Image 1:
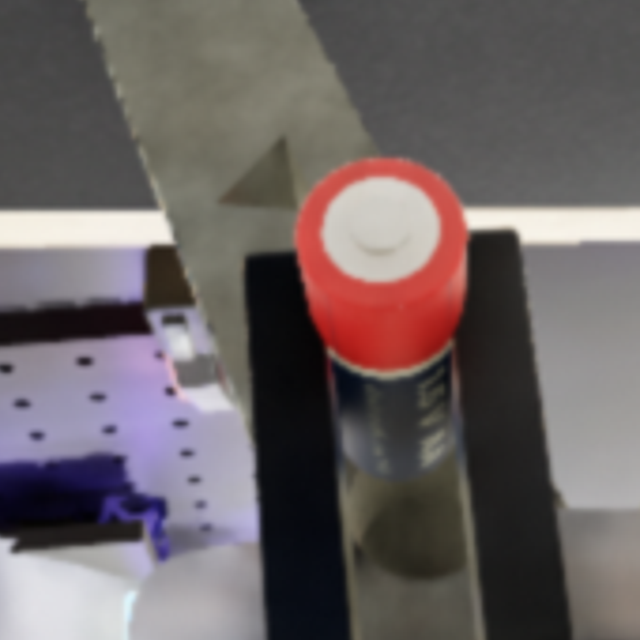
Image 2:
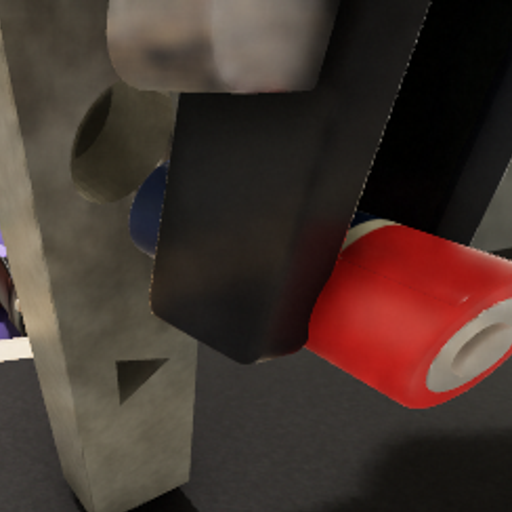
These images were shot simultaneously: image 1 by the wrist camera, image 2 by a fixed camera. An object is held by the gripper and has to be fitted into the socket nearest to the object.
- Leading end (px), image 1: (397, 424)
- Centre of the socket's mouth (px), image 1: (421, 505)
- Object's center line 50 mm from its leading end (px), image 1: (380, 225)
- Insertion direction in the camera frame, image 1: [0.08, 0.57, 0.82]
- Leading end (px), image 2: (166, 205)
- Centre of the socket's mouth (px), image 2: (121, 143)
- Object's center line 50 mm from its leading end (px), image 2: (480, 350)
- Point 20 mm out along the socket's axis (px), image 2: (195, 188)
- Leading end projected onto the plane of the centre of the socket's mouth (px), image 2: (124, 177)
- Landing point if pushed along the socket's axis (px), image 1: (401, 466)
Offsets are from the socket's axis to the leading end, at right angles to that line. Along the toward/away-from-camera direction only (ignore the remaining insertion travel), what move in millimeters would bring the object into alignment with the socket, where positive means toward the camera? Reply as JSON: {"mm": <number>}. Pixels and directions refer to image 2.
{"mm": 4.4}
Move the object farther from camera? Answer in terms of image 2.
No
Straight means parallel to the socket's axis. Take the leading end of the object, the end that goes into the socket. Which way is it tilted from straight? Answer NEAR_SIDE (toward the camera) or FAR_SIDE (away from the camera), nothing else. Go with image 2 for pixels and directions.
FAR_SIDE
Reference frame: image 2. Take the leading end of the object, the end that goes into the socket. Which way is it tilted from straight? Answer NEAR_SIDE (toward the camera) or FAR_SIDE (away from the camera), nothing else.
FAR_SIDE
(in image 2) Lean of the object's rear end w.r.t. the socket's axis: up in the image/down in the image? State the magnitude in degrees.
Up, 5 deg
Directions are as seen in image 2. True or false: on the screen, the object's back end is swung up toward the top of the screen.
True
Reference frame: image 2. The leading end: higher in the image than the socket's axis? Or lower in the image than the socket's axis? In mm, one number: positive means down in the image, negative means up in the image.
+3.6
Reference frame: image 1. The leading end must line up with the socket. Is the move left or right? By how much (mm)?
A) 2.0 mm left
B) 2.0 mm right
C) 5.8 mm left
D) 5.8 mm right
B
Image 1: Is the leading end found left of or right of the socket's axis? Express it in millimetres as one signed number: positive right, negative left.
-2.0
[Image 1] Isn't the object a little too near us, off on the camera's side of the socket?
No
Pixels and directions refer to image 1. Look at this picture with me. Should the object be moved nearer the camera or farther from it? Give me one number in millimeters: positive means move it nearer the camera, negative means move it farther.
+5.3 mm
